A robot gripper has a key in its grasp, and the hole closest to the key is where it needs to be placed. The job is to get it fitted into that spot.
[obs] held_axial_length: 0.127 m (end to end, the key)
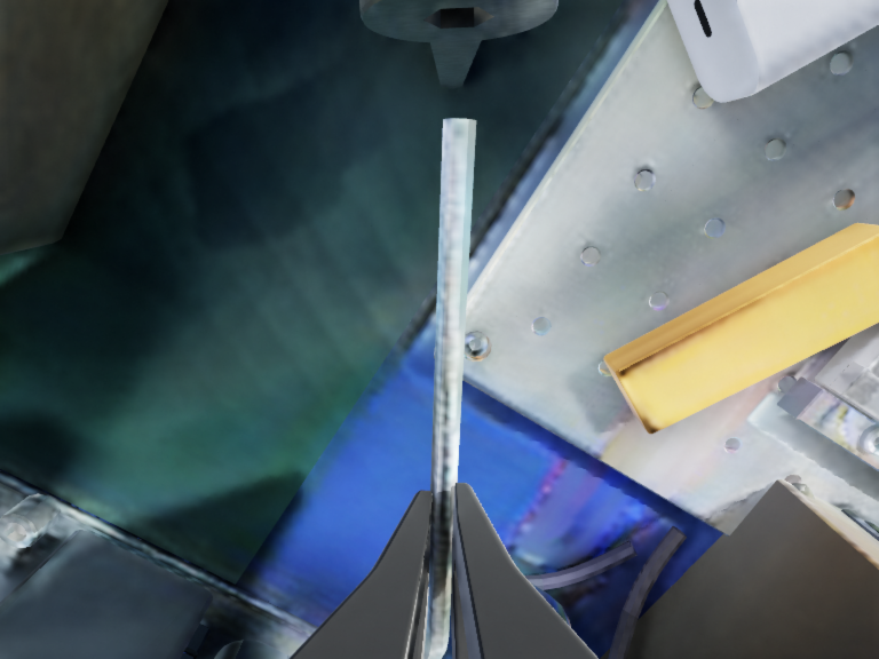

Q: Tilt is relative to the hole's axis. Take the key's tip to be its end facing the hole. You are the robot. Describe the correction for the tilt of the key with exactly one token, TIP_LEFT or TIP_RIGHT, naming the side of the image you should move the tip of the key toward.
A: TIP_LEFT
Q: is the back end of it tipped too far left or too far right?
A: left
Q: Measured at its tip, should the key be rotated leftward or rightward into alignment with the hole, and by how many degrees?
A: Leftward, 4°
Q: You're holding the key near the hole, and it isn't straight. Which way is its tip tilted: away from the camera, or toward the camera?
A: toward
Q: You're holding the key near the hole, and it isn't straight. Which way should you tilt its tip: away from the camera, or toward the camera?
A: away
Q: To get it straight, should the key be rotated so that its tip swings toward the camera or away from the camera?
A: Away from the camera
